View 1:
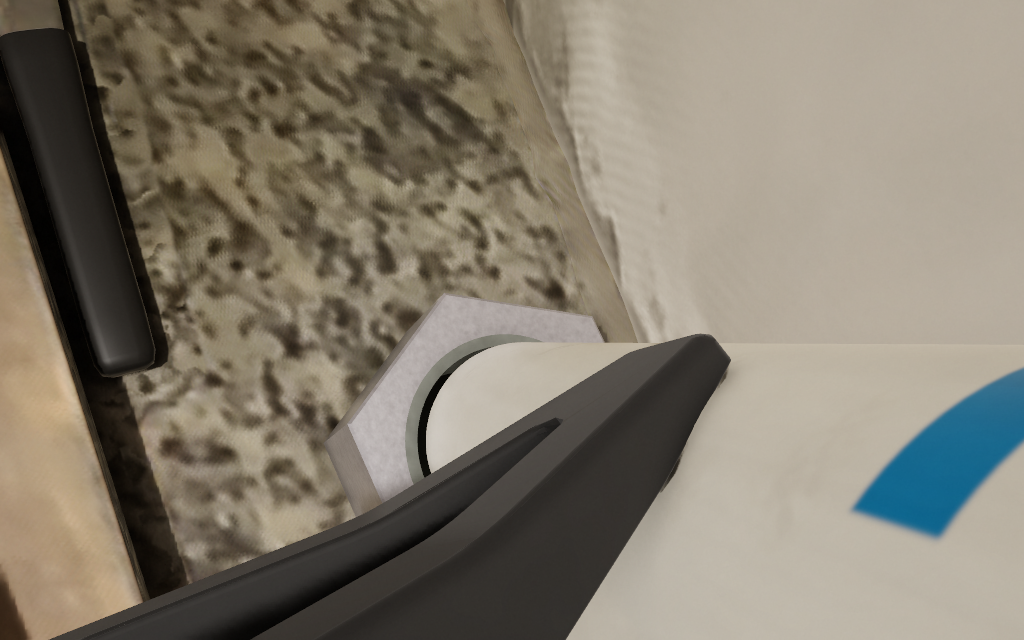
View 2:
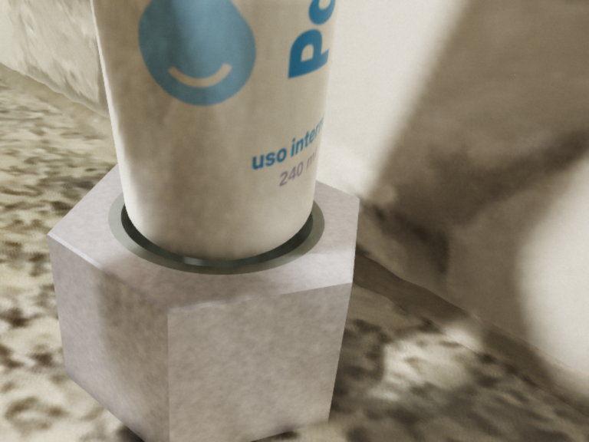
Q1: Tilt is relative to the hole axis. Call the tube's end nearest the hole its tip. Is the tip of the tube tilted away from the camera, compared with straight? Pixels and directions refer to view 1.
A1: Yes

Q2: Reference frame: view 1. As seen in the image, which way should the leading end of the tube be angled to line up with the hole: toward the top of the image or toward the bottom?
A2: bottom

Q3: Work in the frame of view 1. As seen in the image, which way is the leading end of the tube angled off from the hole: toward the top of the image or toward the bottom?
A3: top
